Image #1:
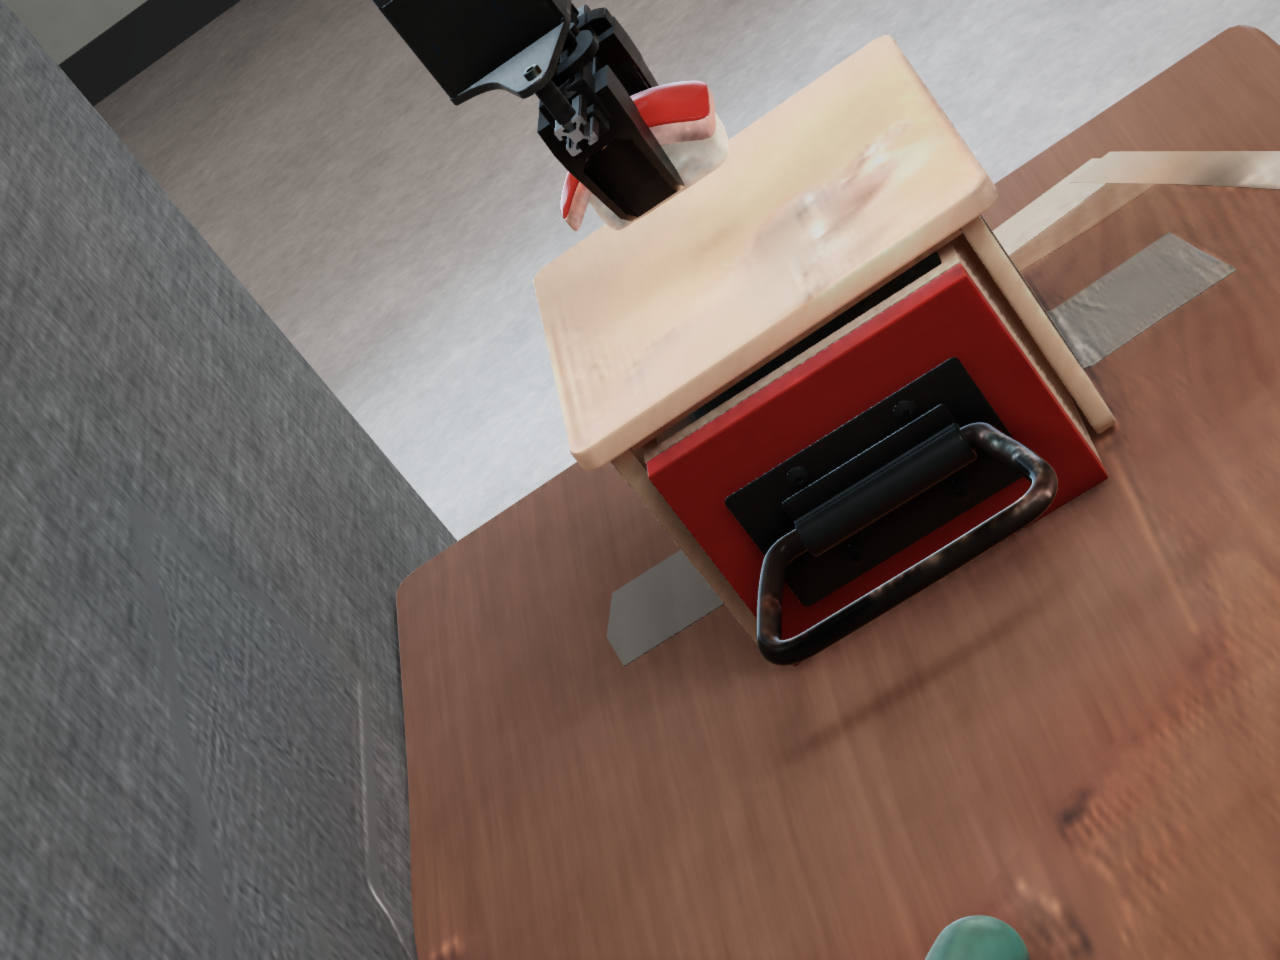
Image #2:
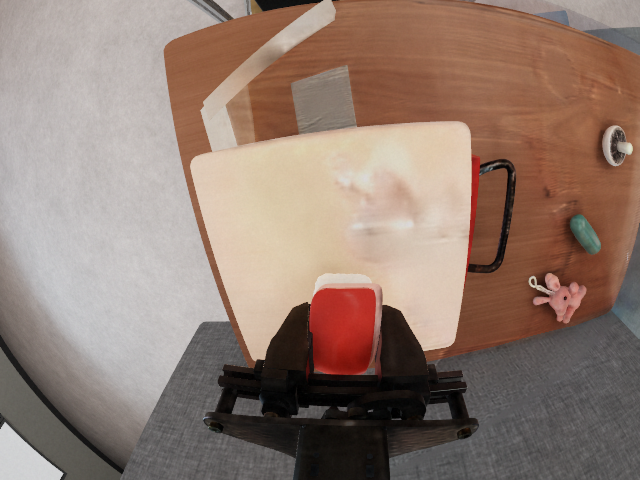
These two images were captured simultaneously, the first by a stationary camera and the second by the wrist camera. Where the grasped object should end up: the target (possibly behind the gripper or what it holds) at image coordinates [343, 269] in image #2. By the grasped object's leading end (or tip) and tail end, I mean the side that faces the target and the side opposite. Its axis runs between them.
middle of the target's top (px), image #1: (738, 231)
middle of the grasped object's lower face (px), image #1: (671, 183)
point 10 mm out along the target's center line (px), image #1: (722, 208)
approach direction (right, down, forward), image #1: [0.56, 0.71, 0.43]
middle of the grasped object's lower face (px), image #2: (343, 310)
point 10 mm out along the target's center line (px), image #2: (343, 278)
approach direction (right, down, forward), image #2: [0.05, -0.41, 0.91]
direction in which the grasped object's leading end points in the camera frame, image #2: [0.08, -0.43, 0.90]
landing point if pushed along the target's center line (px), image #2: (342, 282)
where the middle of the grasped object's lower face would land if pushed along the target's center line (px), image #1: (715, 244)
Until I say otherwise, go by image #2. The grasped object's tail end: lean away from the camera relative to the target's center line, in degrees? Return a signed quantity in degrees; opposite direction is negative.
1.2
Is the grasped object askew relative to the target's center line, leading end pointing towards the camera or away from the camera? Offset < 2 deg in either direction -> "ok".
ok
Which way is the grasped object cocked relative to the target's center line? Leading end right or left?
right
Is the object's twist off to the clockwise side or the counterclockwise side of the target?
clockwise
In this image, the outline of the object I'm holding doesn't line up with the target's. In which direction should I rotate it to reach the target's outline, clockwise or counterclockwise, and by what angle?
Counterclockwise, 7.3°.
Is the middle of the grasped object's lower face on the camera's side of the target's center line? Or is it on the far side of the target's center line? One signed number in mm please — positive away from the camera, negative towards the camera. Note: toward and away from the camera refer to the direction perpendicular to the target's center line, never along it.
9.0
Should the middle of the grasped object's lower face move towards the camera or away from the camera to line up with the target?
towards
